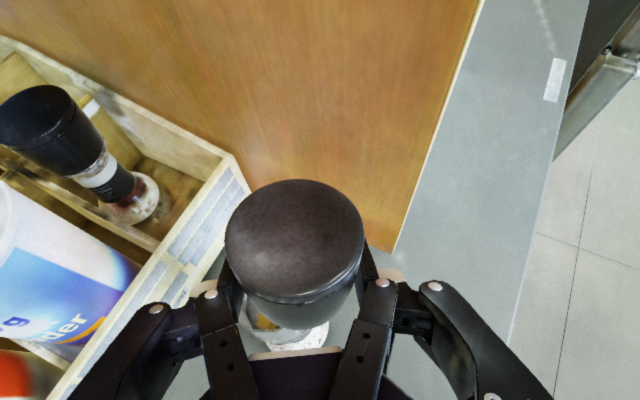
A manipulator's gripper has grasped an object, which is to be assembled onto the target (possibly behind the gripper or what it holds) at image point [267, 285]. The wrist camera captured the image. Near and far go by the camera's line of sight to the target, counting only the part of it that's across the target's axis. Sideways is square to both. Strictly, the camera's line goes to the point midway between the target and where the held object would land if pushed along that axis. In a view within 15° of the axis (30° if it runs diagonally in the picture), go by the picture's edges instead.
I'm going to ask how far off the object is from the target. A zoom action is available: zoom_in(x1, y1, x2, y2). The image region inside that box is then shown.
zoom_in(140, 130, 410, 400)
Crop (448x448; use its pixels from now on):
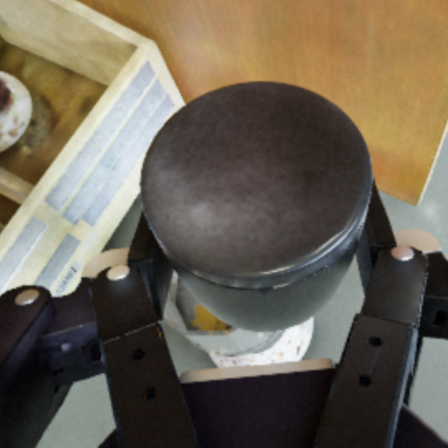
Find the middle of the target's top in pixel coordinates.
(211, 257)
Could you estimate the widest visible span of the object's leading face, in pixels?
162 px
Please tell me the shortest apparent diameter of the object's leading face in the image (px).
148 px
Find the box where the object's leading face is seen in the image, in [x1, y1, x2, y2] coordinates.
[187, 183, 347, 333]
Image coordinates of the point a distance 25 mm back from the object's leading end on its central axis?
(261, 213)
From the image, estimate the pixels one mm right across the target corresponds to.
3.1
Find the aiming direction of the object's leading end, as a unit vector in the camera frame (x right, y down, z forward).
[0.02, 0.62, 0.78]
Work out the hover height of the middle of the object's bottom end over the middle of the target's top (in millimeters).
6.7 mm
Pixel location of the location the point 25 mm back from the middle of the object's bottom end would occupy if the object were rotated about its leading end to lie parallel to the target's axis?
(257, 228)
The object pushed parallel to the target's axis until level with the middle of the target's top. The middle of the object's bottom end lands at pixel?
(269, 257)
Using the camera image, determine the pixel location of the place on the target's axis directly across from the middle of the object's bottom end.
(207, 252)
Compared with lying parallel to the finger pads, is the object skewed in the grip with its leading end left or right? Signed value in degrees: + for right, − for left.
0
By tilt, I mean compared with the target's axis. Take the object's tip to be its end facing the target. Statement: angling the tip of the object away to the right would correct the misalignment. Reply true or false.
true
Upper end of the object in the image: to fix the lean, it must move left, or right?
left
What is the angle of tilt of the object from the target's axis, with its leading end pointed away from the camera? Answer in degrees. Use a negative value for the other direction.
-7
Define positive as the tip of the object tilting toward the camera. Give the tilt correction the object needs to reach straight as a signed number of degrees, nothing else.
-7
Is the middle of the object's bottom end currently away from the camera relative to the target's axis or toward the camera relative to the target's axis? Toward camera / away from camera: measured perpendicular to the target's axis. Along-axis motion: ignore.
toward
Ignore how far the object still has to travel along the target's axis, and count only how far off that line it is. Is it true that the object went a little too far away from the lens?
No
